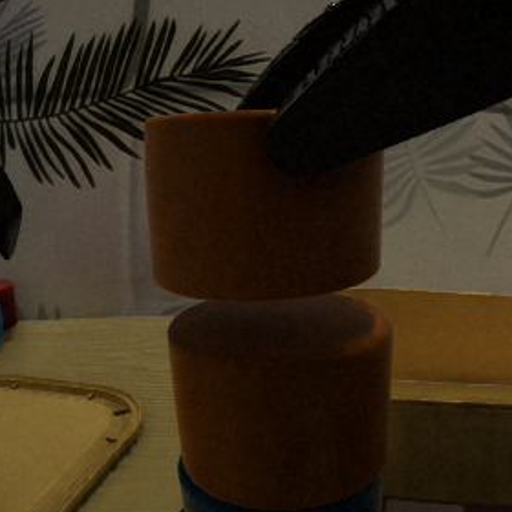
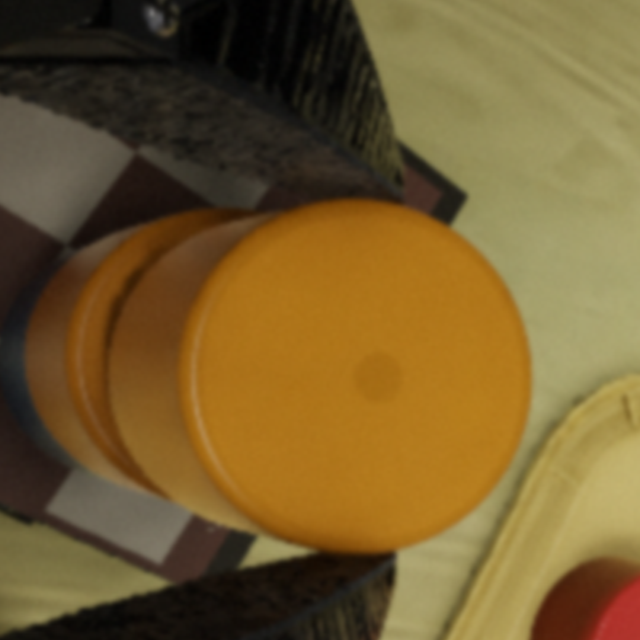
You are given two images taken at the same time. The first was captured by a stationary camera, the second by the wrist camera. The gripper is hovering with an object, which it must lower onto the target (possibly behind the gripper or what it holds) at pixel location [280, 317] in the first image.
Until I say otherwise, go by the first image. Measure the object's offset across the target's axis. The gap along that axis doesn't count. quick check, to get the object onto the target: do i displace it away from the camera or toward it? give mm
toward the camera, 1.9 mm
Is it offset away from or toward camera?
Away
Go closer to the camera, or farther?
Closer.
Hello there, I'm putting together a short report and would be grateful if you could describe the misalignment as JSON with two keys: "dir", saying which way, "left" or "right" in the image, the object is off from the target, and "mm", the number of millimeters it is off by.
{"dir": "left", "mm": 3.1}
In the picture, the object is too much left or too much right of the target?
Too much left
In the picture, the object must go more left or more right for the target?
More right
